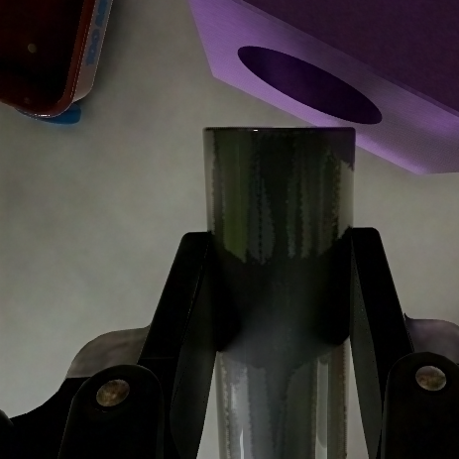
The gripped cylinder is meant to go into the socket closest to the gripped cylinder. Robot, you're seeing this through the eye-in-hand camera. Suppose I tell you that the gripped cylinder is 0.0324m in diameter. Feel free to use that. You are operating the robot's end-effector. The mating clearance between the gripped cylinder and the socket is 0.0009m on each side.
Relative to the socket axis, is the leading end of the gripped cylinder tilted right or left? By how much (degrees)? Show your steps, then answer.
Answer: Leading end at [279, 126]
50 mm back along its center line: [282, 341]
If it were straight, that would be at [187, 338]
The difference has a component of 90.7 px right
At about 4.38 px/mm, that's 90.7 / 4.38 = 20.7 mm
Its back end leans asin(20.7 / 50) = 24° that way, so its leading end points left
So: Left, 24°
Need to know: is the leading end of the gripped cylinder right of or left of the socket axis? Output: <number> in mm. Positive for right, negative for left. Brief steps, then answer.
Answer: Leading end at [279, 126], socket at [310, 89]
Gap along the axis ≈ 10.6 mm
Pushed straight in, it lands at [299, 80]
Its miss has a component of 13.0 px left
Scale that way ≈ 4.69 px/mm
Offset = 13.0 / 4.69 = 2.8 mm
So: -2.8
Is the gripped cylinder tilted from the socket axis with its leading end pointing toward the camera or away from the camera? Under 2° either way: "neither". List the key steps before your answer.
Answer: If it were straight, the gripped cylinder would be seen about 82° from end-on
It's seen about 90° from end-on
Its back end leans 90 - 82 = 8° away from the camera, so its leading end points toward the camera
So: Toward
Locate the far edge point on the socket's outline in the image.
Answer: [302, 103]
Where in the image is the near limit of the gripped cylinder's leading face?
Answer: [283, 127]
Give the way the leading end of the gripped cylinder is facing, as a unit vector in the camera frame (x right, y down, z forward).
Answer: [0.00, -0.97, -0.23]
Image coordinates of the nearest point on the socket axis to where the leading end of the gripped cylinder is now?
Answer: [290, 133]
